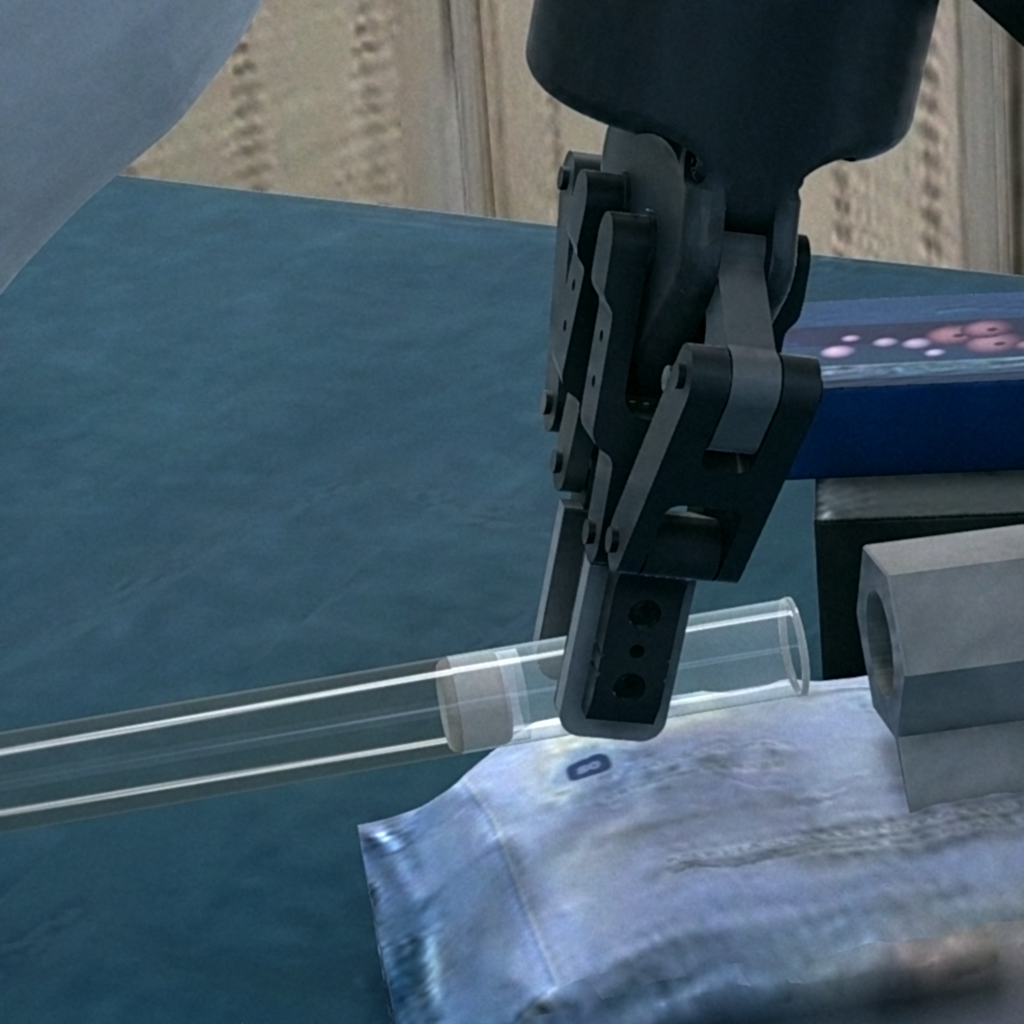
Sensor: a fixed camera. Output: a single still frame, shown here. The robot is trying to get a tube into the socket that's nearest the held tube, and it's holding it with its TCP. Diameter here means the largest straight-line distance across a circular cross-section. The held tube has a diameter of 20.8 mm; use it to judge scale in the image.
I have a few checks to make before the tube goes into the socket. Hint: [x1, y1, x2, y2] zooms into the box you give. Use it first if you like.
[420, 440, 940, 960]
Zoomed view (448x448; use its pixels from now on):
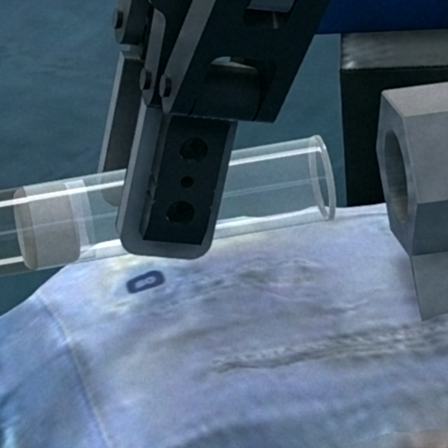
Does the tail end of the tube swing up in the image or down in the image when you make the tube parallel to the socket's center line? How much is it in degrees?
up, 2 deg
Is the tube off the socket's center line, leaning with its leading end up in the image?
yes
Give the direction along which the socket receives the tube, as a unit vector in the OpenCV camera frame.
[0.99, -0.13, 0.11]
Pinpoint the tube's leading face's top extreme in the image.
[317, 134]
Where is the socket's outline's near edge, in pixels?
[406, 173]
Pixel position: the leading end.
[325, 177]
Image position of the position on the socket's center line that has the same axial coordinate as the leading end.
[325, 184]
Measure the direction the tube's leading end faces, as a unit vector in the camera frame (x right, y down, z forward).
[0.98, -0.16, 0.11]
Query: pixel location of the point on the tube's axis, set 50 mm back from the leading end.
[119, 213]
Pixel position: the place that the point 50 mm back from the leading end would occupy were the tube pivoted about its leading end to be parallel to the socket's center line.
[118, 205]
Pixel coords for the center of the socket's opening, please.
[396, 175]
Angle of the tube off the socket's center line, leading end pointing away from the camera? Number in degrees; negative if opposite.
0
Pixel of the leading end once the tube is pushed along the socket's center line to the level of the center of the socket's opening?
[396, 168]
